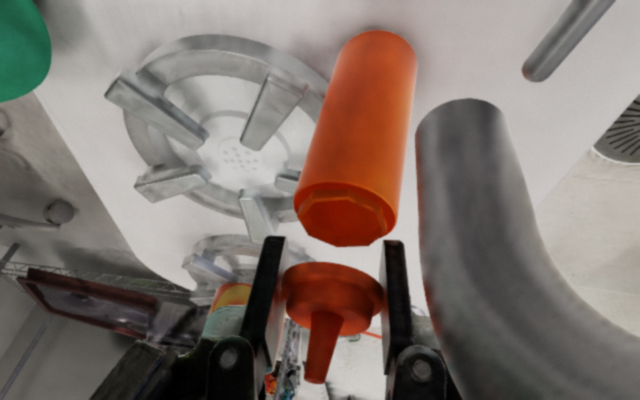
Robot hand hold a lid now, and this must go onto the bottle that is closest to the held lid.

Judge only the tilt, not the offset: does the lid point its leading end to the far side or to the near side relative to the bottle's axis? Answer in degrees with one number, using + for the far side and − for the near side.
1.1
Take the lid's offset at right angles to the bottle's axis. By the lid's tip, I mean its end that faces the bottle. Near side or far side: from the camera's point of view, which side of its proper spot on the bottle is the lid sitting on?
Far side
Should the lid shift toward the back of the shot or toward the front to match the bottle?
Toward the front
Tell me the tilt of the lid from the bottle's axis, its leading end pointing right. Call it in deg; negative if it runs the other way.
-0.7
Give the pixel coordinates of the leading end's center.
[332, 286]
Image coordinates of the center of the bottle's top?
[341, 224]
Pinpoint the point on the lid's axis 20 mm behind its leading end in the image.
[324, 344]
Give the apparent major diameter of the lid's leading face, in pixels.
103
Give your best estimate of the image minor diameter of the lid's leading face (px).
47
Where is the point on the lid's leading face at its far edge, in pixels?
[329, 307]
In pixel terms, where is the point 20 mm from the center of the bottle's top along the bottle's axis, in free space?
[332, 280]
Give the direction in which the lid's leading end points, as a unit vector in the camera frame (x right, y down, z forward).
[0.15, -0.77, 0.62]
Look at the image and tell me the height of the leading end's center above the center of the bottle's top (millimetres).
13.4
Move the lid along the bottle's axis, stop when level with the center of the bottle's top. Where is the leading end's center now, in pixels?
[337, 252]
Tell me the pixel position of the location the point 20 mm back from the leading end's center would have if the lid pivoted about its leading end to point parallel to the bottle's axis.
[323, 345]
